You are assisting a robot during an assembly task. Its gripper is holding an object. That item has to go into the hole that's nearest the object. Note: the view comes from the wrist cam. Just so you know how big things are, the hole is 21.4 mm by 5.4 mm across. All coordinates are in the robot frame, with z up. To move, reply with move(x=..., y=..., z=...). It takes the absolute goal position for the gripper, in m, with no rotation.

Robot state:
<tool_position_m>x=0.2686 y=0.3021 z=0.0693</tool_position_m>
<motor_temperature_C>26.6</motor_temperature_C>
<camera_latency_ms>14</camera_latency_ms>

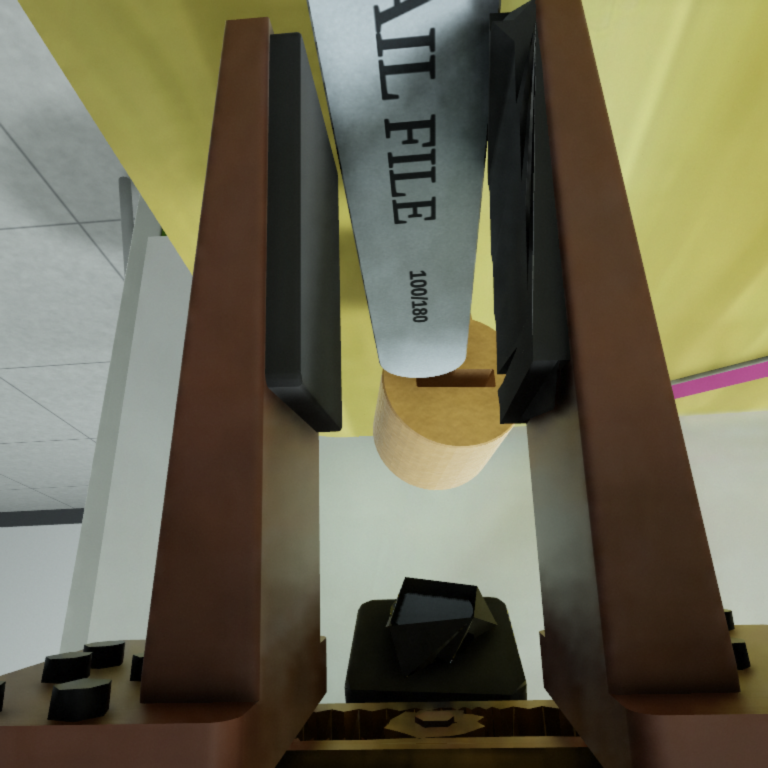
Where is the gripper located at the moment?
x=0.2686 y=0.3021 z=0.0693
